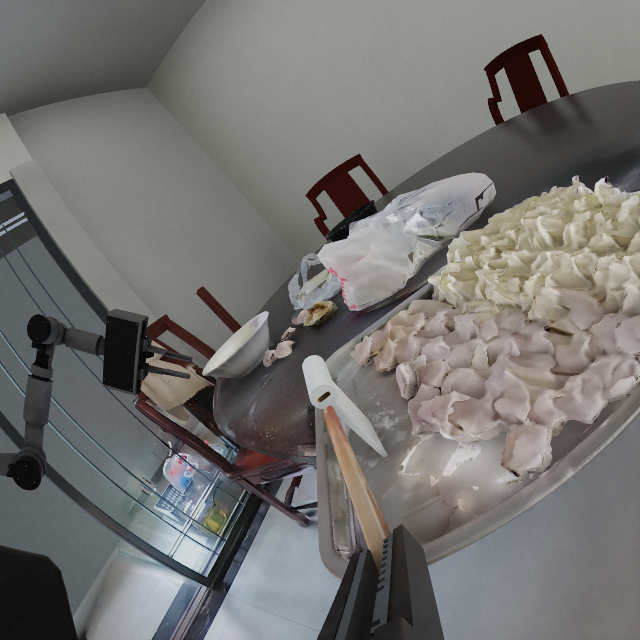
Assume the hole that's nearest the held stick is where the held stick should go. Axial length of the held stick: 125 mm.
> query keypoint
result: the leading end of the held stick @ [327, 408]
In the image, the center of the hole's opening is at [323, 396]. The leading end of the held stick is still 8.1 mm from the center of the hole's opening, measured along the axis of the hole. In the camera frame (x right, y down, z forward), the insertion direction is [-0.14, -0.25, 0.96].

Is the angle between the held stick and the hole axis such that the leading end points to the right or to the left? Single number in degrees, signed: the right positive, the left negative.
-1

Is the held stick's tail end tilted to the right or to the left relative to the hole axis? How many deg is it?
right, 1°

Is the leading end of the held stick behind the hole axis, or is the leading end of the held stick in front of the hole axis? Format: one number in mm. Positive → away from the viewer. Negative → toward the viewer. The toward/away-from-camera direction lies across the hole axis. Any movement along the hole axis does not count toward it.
3

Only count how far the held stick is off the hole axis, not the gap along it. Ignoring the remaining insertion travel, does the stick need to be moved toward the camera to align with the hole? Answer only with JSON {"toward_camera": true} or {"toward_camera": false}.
{"toward_camera": true}

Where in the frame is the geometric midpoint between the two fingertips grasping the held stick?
[387, 553]

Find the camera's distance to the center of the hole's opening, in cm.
19.2 cm

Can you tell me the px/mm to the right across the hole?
1.7

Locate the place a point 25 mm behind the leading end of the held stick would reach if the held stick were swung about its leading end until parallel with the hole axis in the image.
[335, 432]

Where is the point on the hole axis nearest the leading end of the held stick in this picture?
[326, 403]

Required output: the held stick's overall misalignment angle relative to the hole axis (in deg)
2°
